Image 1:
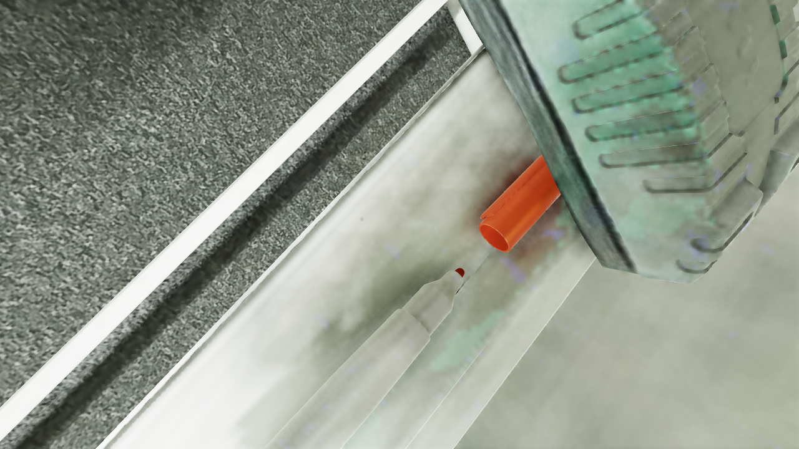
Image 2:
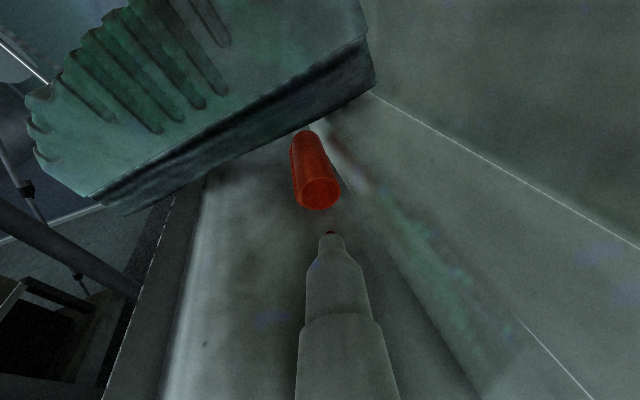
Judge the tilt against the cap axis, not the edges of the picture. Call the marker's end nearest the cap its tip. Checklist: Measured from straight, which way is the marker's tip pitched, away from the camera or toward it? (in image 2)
The tip is pitched 9.1° away from the camera.

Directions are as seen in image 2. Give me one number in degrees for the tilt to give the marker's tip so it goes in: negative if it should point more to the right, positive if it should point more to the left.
+6.3°

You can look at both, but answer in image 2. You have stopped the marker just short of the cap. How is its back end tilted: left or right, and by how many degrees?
Left, 6.3°
